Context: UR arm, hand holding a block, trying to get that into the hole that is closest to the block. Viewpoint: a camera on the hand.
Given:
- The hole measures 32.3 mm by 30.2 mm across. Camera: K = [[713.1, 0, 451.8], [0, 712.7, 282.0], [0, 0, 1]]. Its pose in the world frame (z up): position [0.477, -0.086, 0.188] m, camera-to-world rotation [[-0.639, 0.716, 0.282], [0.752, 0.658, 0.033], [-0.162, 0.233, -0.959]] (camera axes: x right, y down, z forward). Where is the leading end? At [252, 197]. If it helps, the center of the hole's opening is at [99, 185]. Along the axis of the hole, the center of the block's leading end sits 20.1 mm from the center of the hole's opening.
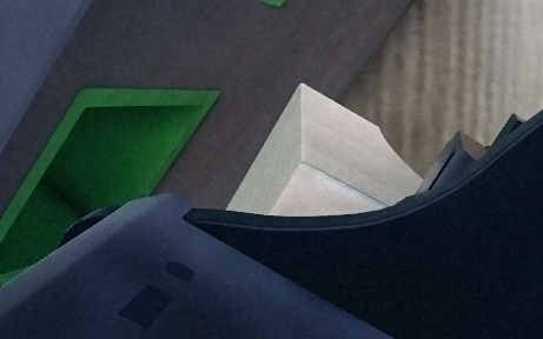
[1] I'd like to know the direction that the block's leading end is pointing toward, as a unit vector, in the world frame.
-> [0.11, -0.87, 0.48]

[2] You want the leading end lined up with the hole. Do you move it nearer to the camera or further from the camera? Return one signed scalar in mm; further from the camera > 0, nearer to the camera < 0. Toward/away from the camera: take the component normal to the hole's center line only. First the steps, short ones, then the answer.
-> Leading end at [252, 197], hole at [99, 185]
Gap along the axis ≈ 20.1 mm
Pushed straight in, it lands at [150, 109]
Its miss has a component of 18.7 px nearer to the camera
Scale that way ≈ 2.82 px/mm
Offset = 18.7 / 2.82 = 6.6 mm
Answer: 6.6

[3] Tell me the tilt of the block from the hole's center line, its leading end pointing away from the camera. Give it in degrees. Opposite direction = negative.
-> -24

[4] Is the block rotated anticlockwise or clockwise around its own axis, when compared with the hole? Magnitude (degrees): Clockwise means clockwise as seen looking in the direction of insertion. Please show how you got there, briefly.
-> Across its leading end, its midline runs from [208, 271] to [301, 115]
Matched to the hole, that would run from [207, 275] to [301, 112]
So it's rolled about 5° anticlockwise
Answer: 5 degrees anticlockwise

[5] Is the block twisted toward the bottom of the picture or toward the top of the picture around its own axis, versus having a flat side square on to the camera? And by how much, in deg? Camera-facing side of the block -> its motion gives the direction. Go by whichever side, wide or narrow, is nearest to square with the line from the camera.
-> 27 degrees down

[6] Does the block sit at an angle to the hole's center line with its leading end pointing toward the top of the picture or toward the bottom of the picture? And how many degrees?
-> 18 degrees down

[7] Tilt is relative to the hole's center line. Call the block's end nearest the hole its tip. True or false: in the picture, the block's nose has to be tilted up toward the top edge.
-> True

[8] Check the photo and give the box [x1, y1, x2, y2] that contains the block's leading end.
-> [198, 81, 303, 326]

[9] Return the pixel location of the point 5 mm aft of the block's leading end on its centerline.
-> [282, 212]

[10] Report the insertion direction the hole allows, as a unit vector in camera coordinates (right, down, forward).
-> [-0.75, -0.66, -0.03]

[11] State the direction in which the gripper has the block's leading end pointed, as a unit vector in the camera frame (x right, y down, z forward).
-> [-0.80, -0.39, -0.46]

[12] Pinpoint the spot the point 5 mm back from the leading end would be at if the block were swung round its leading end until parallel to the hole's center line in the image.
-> [277, 219]

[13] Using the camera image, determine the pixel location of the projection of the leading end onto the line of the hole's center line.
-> [197, 270]

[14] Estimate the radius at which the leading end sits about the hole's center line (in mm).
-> 15.3
